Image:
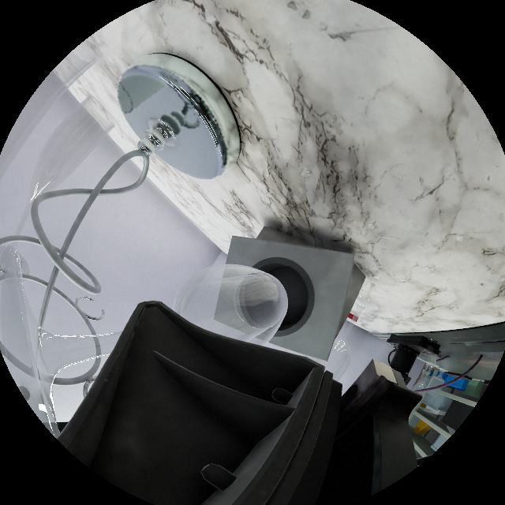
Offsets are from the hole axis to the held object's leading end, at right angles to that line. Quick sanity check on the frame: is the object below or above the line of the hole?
Below

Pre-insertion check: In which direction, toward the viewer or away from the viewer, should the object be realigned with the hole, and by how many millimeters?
Toward the viewer, 11 mm

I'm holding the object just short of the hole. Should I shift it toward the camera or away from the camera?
I should shift it toward the camera.

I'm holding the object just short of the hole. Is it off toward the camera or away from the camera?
It's off away from the camera.

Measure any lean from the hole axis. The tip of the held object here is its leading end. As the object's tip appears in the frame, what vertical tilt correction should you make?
Tip tilted down

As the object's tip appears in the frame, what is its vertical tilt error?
Tip tilted up
